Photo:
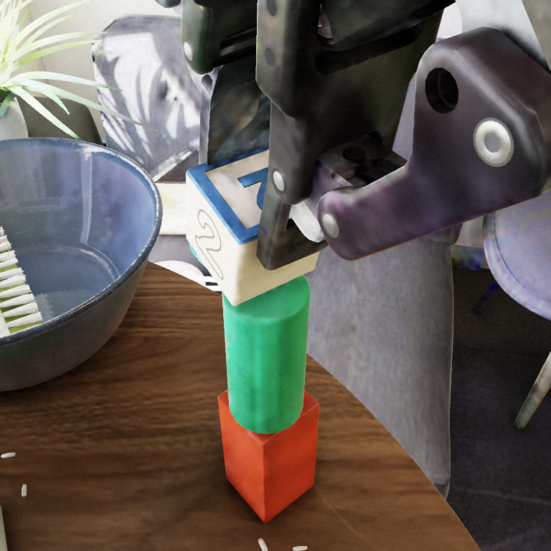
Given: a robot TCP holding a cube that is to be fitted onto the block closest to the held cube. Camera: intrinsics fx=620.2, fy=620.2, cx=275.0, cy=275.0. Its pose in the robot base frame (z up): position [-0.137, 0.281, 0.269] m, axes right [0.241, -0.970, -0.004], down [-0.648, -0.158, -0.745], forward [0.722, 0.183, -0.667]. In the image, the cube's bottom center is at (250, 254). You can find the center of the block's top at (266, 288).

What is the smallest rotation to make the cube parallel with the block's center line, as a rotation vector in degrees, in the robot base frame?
[-9, 10, 0]
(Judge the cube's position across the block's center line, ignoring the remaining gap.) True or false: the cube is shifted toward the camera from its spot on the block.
False
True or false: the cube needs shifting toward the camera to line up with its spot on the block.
True
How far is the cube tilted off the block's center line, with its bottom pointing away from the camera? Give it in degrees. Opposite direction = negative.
12
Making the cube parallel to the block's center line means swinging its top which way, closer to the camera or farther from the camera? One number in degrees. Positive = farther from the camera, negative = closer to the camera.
12
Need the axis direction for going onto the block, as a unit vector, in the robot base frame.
[0.00, 0.00, -1.00]
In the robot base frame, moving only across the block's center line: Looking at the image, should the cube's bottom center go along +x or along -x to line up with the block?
-x
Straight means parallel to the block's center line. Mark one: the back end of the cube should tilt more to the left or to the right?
left
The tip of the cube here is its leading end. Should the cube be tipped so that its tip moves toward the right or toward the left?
Its tip should move toward the right.
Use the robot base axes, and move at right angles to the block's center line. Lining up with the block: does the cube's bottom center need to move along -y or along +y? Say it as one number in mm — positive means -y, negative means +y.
6.6
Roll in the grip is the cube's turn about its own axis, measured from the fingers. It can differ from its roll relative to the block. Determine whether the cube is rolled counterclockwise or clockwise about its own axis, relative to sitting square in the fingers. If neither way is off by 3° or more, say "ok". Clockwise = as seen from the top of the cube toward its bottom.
ok
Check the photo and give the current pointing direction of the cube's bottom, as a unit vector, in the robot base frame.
[0.17, 0.16, -0.97]
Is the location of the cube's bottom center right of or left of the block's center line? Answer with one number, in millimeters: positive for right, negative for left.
-4.8
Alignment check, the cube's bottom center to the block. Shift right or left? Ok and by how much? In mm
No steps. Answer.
Right, 4.8 mm
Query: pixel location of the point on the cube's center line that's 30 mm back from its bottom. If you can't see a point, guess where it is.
(258, 188)
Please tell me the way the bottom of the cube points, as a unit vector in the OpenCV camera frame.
[-0.11, 0.59, 0.80]
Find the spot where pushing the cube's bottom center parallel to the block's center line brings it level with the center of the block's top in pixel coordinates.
(250, 274)
